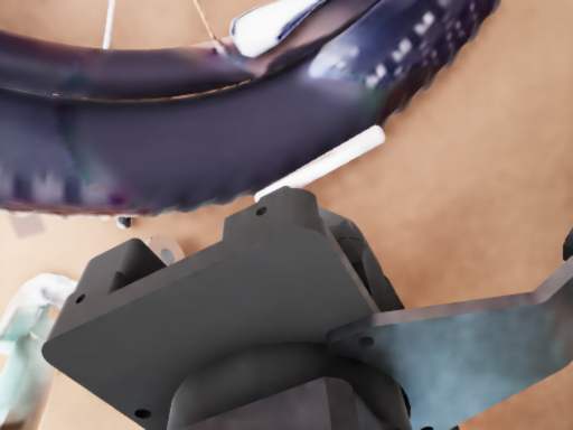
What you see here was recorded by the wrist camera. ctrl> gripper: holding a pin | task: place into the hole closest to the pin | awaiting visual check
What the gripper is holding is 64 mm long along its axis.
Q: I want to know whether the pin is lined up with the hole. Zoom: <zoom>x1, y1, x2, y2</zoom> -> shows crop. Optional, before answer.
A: <zoom>110, 110, 330, 330</zoom>
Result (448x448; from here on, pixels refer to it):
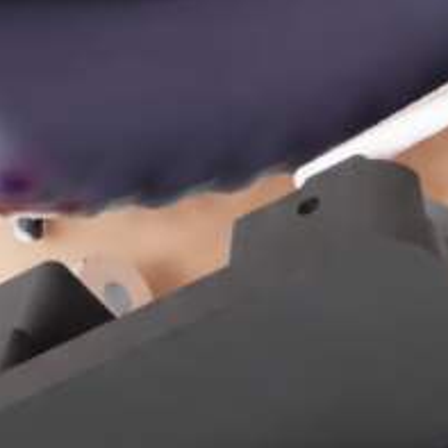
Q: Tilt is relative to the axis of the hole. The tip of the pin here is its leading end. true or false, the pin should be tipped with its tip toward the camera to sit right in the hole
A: true
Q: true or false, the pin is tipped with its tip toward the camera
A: false
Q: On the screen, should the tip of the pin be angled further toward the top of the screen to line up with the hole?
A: No
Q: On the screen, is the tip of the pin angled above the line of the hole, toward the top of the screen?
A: Yes
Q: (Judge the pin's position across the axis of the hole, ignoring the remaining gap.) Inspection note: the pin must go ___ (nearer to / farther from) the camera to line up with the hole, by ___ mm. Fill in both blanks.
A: Farther from, 3.0 mm
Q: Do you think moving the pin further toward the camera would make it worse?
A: Yes
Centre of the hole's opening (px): (117, 297)
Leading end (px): (302, 186)
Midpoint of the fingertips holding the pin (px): (337, 172)
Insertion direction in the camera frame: [-0.78, 0.44, 0.44]
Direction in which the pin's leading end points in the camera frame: [-0.78, 0.40, 0.48]
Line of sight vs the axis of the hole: 48.3°
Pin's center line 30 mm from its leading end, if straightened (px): (410, 121)
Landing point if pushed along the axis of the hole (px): (110, 301)
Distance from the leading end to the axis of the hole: 0.0030 m
